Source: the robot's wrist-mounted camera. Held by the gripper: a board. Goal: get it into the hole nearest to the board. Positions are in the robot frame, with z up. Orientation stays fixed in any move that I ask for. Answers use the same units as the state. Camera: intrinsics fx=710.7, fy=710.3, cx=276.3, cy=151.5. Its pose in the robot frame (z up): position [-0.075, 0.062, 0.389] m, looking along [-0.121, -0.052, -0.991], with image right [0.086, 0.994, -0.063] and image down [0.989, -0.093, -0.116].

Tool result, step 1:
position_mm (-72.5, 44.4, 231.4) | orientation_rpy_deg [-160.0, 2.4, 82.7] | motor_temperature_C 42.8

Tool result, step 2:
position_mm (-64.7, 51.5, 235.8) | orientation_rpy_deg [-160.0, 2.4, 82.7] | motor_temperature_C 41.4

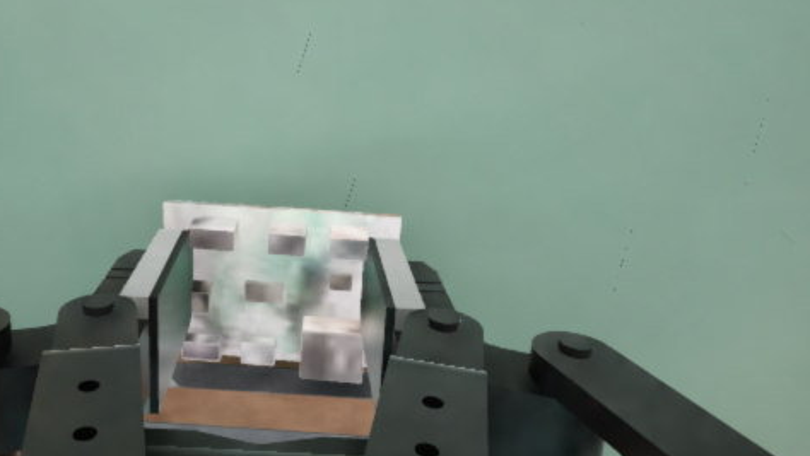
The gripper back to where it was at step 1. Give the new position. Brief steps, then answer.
Now at (-64.7, 51.5, 235.8)
Move by (-7.8, -7.1, -4.4)
x: -64.7 - 7.8 = -72.5
y: 51.5 - 7.1 = 44.4
z: 235.8 - 4.4 = 231.4
Final answer: (-72.5, 44.4, 231.4)
